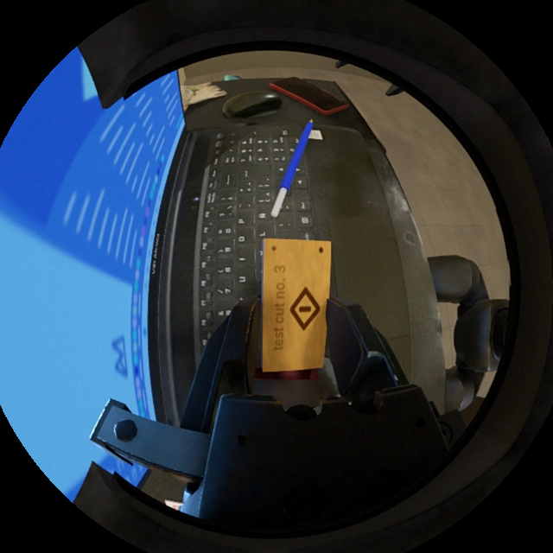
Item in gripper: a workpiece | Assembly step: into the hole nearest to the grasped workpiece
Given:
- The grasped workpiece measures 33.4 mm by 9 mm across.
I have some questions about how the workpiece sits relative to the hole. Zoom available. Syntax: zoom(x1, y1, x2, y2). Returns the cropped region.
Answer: zoom(190, 200, 420, 430)
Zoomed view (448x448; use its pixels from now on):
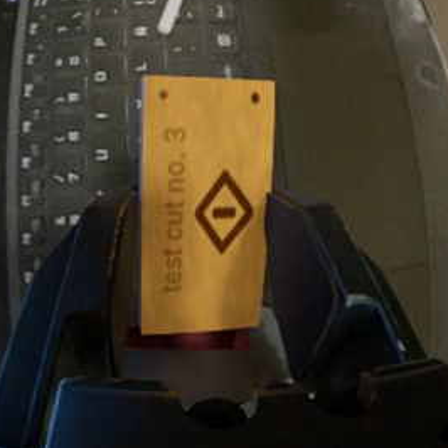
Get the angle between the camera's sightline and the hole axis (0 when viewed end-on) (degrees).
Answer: 56 deg
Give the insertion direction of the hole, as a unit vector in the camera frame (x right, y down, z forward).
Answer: [-0.04, 0.99, 0.13]
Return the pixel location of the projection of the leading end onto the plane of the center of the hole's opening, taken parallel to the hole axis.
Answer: x=197, y=340
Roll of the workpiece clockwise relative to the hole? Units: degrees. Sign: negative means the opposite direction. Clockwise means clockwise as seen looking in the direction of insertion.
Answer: -7
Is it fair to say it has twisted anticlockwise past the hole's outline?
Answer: Yes
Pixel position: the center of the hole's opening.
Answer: x=179, y=338
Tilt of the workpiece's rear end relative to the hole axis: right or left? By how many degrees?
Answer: left, 1 deg
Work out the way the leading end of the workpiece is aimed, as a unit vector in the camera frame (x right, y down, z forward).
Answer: [-0.02, 1.00, 0.10]
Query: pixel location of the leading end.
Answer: x=198, y=324
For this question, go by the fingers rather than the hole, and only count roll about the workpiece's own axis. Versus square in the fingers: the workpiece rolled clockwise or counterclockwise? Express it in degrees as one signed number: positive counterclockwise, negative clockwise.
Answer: 9
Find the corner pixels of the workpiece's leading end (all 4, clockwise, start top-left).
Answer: x=138, y=319, x=248, y=312, x=258, y=325, x=141, y=335
